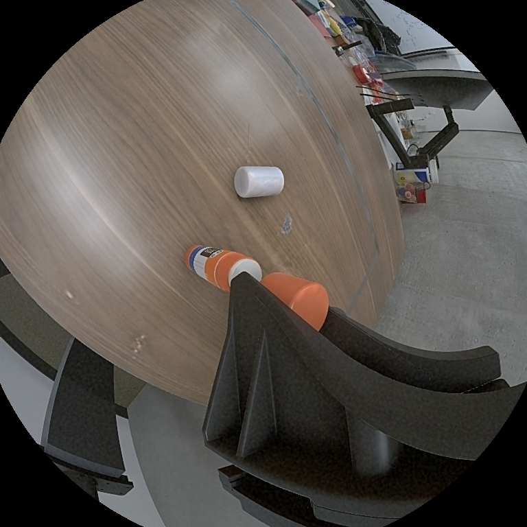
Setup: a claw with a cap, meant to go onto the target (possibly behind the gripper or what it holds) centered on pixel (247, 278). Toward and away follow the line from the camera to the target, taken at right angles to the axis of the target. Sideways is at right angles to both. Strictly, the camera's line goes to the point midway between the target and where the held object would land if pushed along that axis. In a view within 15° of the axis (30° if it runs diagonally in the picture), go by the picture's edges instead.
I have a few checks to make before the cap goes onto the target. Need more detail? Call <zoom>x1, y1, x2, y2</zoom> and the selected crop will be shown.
<zoom>220, 230, 350, 360</zoom>
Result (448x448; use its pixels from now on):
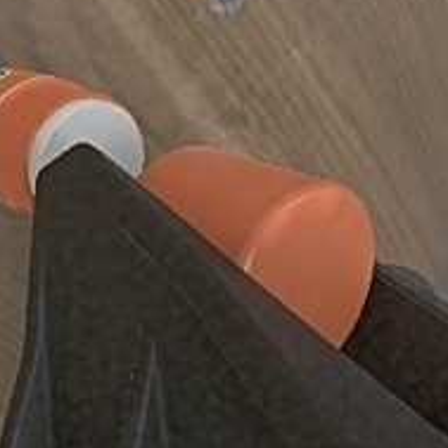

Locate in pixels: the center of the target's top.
(93, 165)

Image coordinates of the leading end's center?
(184, 238)

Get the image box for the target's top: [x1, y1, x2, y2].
[35, 100, 147, 228]

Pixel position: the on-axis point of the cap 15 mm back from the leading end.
(258, 270)

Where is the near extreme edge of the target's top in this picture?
(41, 142)

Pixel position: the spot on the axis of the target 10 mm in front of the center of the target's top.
(127, 178)

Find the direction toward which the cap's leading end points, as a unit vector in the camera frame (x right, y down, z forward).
[-0.59, -0.15, 0.79]

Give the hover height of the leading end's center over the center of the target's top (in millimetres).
26

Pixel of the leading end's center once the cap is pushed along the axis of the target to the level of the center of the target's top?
(88, 195)
